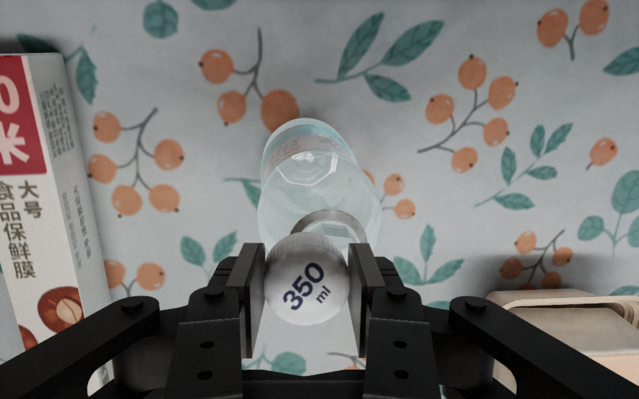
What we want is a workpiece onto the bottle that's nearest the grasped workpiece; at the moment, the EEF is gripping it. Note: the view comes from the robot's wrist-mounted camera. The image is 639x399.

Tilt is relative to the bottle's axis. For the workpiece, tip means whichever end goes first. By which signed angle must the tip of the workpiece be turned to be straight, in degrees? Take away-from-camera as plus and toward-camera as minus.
-5°
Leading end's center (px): (305, 270)
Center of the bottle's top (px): (331, 264)
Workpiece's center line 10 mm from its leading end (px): (306, 281)
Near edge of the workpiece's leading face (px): (297, 232)
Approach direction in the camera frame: [-0.09, -0.33, 0.94]
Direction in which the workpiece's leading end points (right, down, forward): [-0.09, -0.25, 0.96]
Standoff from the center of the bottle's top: 1.8 mm
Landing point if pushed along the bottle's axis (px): (304, 267)
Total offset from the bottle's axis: 9.9 mm
